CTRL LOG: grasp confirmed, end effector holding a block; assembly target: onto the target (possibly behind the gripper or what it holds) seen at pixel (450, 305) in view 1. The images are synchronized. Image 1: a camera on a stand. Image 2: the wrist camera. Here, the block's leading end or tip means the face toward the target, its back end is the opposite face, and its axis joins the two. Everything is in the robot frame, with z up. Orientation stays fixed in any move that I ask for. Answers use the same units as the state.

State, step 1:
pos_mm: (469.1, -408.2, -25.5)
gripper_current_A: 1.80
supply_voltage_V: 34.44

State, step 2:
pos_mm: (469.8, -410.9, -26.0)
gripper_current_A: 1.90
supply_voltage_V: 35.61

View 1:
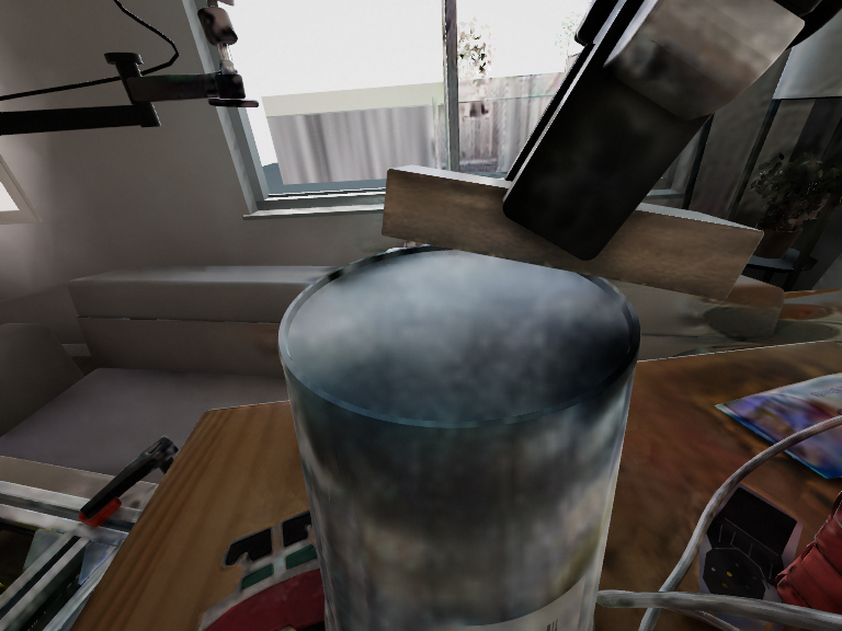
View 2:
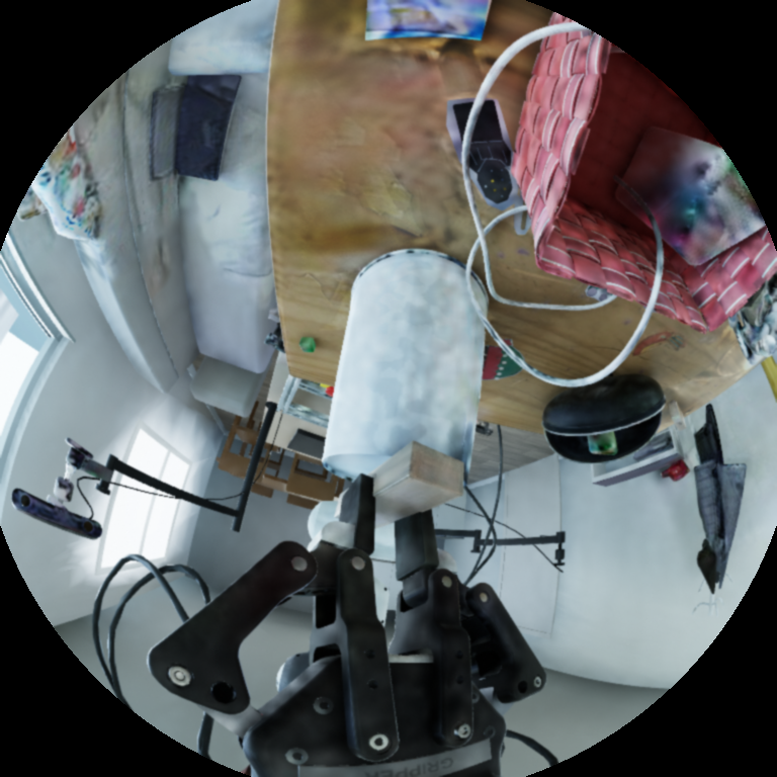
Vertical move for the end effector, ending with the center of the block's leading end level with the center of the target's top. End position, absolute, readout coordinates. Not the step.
(469.8, -410.9, -35.5)

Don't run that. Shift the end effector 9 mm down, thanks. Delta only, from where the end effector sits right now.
(0.0, 0.0, -9.0)

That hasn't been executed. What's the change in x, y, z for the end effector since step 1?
(0.7, -2.7, -0.5)
